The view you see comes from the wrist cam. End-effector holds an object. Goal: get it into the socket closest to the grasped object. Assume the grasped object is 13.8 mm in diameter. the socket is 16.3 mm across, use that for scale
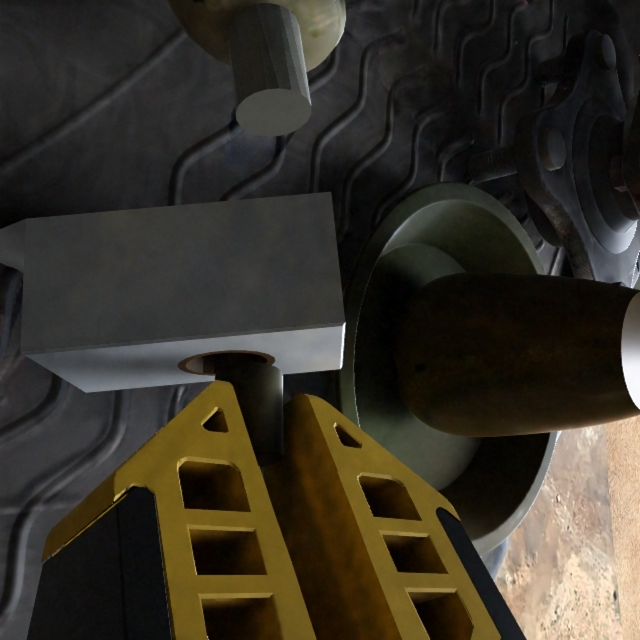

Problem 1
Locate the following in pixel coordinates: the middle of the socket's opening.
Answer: (226,363)

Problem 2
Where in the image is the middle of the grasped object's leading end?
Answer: (248,374)

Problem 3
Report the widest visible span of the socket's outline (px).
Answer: 82 px

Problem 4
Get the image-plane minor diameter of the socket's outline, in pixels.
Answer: 21 px

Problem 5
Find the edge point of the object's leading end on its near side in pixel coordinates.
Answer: (248,361)

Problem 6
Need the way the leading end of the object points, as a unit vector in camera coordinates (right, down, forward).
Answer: [-0.07, -0.90, 0.44]

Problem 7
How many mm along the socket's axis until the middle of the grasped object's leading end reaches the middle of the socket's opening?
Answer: 2 mm

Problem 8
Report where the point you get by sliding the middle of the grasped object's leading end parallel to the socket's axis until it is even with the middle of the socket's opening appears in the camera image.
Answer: (248,365)

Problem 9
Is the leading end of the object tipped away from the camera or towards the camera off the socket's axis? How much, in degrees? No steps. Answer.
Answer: away, 8°

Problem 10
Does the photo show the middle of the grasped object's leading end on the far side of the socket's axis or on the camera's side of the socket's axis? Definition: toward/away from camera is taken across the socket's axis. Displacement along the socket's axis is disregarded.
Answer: far side

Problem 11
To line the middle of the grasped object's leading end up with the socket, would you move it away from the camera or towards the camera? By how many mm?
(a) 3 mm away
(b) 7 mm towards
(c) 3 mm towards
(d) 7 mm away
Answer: c

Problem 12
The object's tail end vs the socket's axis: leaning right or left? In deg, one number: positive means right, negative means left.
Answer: -2

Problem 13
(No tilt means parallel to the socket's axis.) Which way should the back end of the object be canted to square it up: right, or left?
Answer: It should be canted right.

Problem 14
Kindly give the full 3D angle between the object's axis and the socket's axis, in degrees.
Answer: 8°
